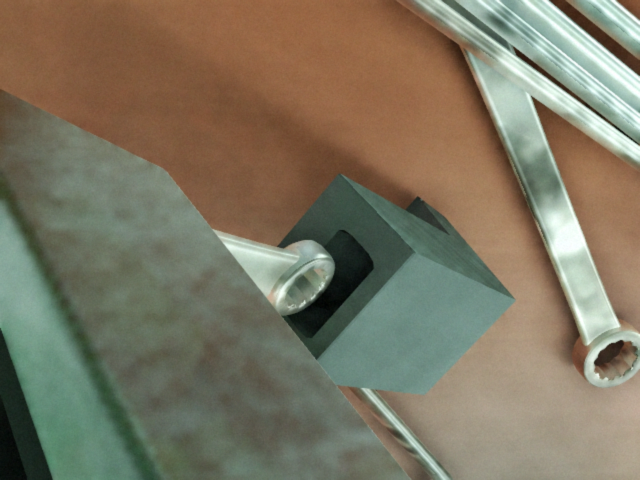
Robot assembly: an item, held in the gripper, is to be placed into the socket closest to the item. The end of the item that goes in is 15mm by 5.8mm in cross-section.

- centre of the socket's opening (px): (325, 283)
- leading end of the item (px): (316, 283)
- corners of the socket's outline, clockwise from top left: (342, 225), (378, 264), (307, 342), (276, 301)
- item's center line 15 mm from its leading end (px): (274, 272)
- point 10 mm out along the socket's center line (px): (296, 274)
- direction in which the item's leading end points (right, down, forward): [0.49, 0.17, 0.86]
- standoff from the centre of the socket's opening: 1.6 mm
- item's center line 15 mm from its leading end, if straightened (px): (270, 268)
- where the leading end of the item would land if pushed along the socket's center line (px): (320, 284)

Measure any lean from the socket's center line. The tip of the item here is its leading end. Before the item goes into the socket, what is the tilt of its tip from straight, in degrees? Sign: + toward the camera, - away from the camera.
-5°

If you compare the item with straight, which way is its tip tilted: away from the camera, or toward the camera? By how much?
Away from the camera, 5 degrees

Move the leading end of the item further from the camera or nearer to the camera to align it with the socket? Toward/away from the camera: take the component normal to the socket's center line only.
nearer

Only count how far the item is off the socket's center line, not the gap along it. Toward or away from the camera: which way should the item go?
Toward the camera

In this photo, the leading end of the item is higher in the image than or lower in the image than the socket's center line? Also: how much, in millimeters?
lower, 0.4 mm
